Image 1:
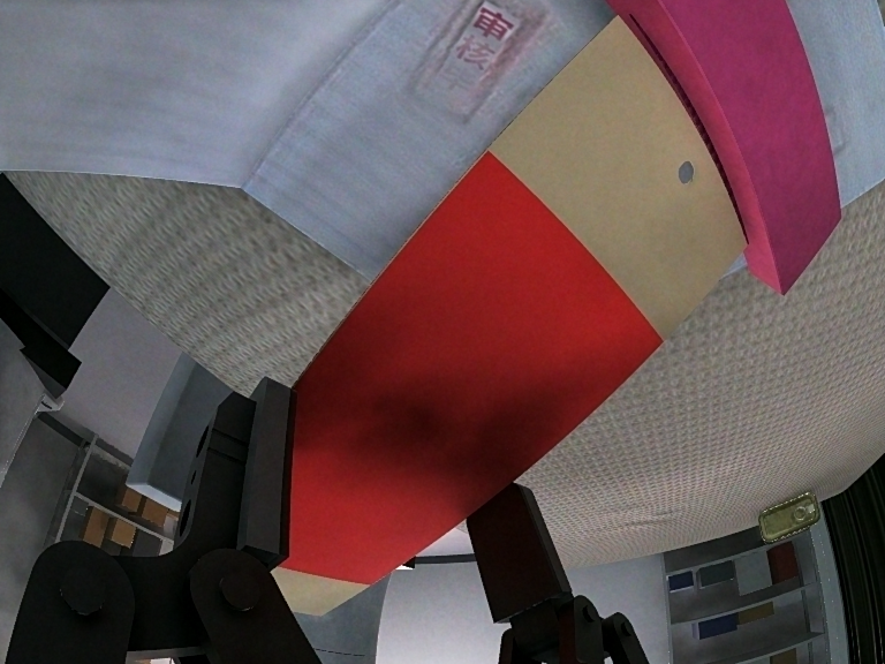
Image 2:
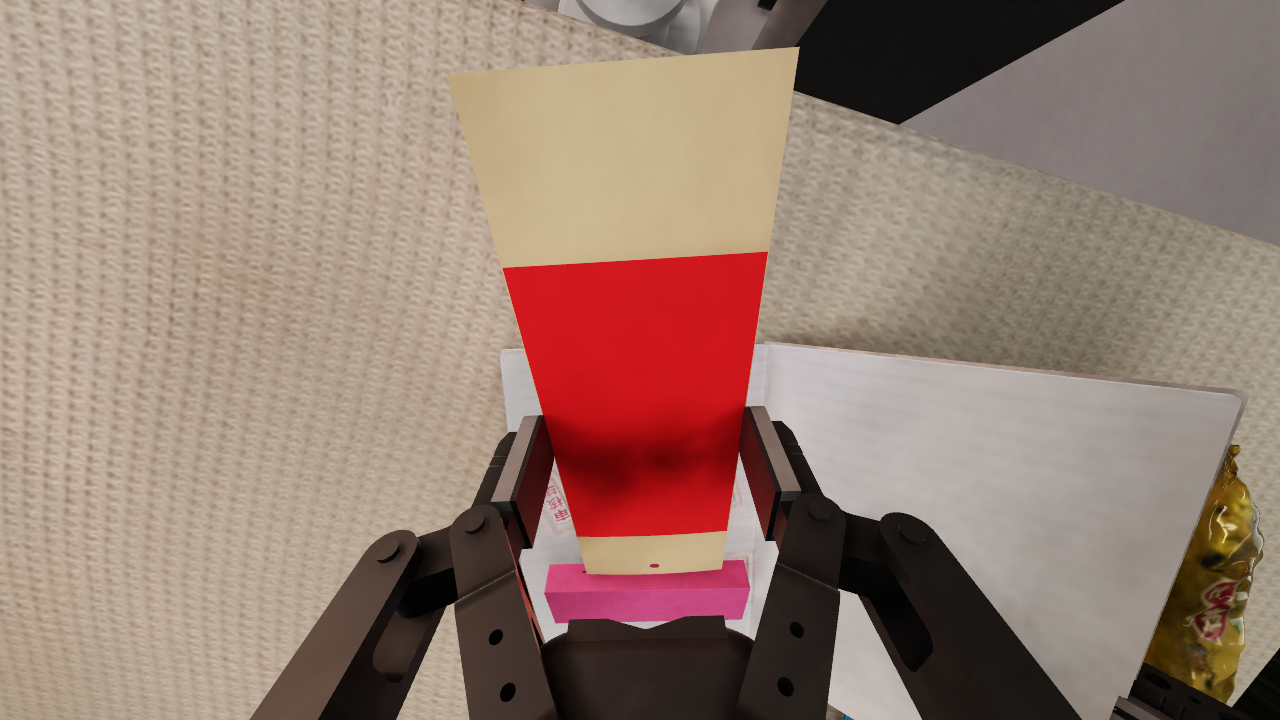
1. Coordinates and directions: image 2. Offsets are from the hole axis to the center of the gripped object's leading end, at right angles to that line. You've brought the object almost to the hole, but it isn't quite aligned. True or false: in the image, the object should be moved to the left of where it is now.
True

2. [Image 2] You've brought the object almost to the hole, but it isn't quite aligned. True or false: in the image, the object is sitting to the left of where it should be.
False

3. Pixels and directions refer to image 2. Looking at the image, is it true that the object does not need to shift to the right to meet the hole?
Yes

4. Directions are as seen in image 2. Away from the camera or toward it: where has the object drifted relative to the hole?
Toward it

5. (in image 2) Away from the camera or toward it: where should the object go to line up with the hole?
Away from it

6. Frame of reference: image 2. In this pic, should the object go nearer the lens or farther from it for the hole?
Farther
